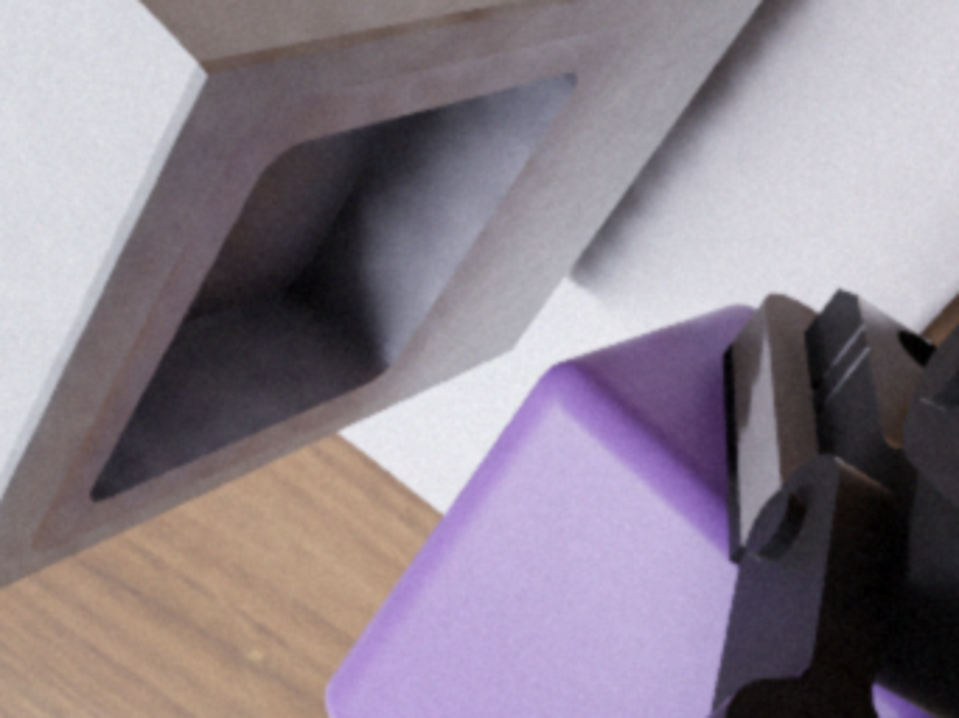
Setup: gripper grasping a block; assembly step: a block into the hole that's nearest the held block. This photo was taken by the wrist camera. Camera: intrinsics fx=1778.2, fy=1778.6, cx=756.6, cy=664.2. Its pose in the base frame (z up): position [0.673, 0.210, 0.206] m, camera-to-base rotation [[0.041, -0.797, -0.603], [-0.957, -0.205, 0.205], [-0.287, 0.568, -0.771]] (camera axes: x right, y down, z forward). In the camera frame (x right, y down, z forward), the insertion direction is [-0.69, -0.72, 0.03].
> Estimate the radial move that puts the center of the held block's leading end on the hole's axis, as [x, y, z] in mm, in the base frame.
[0.4, -0.1, 0.5]

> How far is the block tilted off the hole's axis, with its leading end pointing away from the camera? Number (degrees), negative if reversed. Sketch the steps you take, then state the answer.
If it were straight, the block would be seen about 79° from end-on
It's seen about 77° from end-on
Its tail end leans 79 - 77 = 2° closer to the camera, so its leading end points farther from the camera
Answer: 2

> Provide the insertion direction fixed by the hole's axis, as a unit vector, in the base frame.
[0.53, 0.81, -0.24]

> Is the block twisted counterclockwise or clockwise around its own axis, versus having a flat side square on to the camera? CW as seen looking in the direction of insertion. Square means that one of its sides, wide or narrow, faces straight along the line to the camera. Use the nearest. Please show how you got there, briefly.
Across its leading end, its midline runs from (425, 636) to (654, 317)
Square to the camera, that would run from (384, 648) to (682, 324)
So it's rolled about 28° counterclockwise
Answer: counterclockwise

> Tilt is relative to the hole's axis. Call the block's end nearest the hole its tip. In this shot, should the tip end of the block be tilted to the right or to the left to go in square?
It should be tilted to the right.

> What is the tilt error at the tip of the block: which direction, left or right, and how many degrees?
Left, 4°

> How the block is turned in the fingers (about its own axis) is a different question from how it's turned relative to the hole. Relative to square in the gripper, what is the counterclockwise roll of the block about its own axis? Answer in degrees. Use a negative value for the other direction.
-1

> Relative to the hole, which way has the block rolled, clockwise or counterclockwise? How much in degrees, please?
clockwise, 10°

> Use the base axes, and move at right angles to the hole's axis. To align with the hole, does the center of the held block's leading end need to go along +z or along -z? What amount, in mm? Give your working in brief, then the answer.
Move right ≈ 0.0 mm, along [0.57, -0.55, -0.62]
Move farther from the camera ≈ -0.6 mm, along [-0.63, 0.19, -0.75]
z: 0.0 × -0.62 + -0.6 × -0.75 = 0.4 mm
Answer: +z, 0.4 mm

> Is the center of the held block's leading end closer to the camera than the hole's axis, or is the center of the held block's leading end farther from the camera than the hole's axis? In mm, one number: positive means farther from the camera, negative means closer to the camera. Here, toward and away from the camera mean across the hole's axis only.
0.6
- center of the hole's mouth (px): (340, 283)
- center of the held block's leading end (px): (533, 486)
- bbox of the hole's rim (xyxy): [80, 67, 588, 510]
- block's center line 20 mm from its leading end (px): (692, 632)
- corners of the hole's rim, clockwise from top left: (273, 149), (588, 67), (386, 375), (80, 510)
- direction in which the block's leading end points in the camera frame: [-0.74, -0.67, 0.07]
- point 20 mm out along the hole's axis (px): (489, 440)
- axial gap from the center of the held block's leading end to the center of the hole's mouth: 25.8 mm
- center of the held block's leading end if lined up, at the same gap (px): (532, 485)
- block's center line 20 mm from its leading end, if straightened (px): (683, 643)
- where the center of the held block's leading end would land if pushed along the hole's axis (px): (342, 285)
